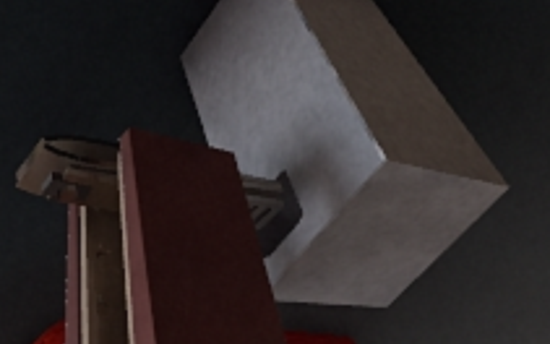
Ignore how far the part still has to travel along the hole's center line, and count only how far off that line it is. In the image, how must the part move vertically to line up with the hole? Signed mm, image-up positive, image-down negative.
-2 mm

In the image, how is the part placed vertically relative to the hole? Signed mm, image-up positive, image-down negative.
+2 mm

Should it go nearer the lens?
No

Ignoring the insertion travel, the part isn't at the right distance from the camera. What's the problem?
It's too close to the camera.
